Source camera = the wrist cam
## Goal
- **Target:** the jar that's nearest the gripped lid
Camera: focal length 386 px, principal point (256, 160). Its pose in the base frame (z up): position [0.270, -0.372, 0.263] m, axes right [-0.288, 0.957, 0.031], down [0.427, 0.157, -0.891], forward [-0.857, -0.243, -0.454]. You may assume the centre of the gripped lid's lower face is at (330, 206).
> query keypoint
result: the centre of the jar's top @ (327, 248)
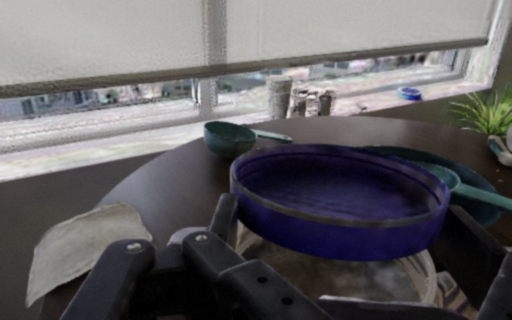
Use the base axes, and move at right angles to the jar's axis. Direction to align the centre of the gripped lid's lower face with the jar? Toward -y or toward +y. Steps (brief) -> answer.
Move to the right ≈ 1.3 mm, along [-0.04, 1.00, 0.00]
Move further from the camera ≈ -11.9 mm, along [-1.00, -0.04, 0.00]
y: 1.3 × 1.0 + -11.9 × -0.04 = 1.8 mm
Answer: +y
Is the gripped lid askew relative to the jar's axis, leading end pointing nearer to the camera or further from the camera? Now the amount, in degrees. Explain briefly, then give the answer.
Leading end at (330, 206)
10 mm back along its center line: (333, 185)
If it were straight, that would be at (333, 187)
The difference has a component of 1.7 px further from the camera
At about 1.13 px/mm, that's 1.7 / 1.13 = 1.5 mm
Its rear end leans asin(1.5 / 10) = 9° that way, so its leading end points nearer to the camera
Answer: 9 degrees nearer
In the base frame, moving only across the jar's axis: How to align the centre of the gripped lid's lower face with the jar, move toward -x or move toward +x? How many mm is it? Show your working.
Move to the right ≈ 1.3 mm, along [-0.04, 1.00, 0.00]
Move further from the camera ≈ -11.9 mm, along [-1.00, -0.04, 0.00]
x: 1.3 × -0.04 + -11.9 × -1.0 = 11.8 mm
Answer: 11.8 mm +x
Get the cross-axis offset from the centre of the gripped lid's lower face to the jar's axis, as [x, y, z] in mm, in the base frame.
[11.8, 1.8, 0.0]
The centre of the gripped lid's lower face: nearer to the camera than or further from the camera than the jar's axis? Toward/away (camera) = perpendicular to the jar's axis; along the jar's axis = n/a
Further
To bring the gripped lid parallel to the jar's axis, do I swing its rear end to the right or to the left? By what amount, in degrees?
1 degree right
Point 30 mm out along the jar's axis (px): (336, 190)
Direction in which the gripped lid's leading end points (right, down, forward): [-0.05, 0.95, 0.31]
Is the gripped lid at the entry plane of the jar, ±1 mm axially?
No
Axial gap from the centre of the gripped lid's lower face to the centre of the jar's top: 14.4 mm
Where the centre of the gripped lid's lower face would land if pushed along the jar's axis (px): (327, 232)
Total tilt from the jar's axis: 9 degrees
